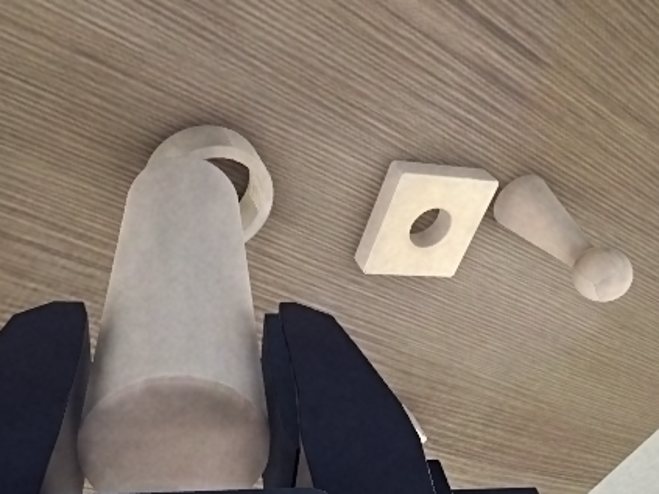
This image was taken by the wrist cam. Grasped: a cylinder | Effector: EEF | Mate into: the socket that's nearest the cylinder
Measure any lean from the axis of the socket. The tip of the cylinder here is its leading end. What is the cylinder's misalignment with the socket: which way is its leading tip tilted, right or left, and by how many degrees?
Right, 9 degrees

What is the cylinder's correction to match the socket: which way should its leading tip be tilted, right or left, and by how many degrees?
Left, 9 degrees

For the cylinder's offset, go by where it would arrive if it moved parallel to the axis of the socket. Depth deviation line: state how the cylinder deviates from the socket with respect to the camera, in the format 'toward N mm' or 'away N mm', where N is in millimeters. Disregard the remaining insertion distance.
toward 24 mm

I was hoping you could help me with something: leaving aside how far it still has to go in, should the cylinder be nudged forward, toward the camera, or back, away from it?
back

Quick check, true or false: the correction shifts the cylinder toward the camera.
False

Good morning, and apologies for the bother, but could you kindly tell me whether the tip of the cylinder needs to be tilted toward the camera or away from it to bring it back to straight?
Toward

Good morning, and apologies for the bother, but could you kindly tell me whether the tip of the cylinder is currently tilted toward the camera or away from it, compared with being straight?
Away

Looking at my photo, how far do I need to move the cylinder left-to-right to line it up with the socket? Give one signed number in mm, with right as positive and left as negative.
+8 mm
